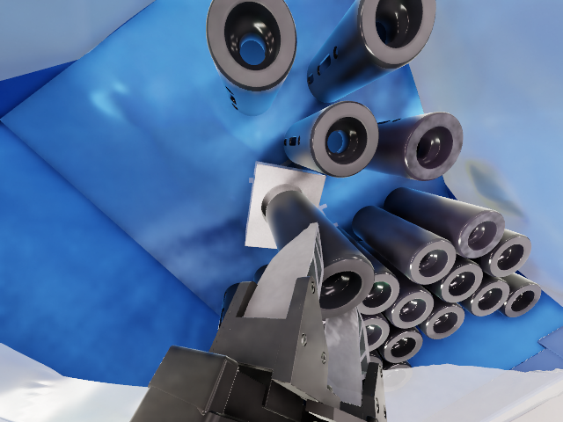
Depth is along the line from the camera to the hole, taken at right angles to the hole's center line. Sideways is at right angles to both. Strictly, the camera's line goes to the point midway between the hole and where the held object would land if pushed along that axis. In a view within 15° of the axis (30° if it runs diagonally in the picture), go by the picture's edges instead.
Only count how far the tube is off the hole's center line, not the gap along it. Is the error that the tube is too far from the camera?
Yes
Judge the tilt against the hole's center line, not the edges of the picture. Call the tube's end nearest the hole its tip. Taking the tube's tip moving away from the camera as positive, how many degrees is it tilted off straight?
-9°
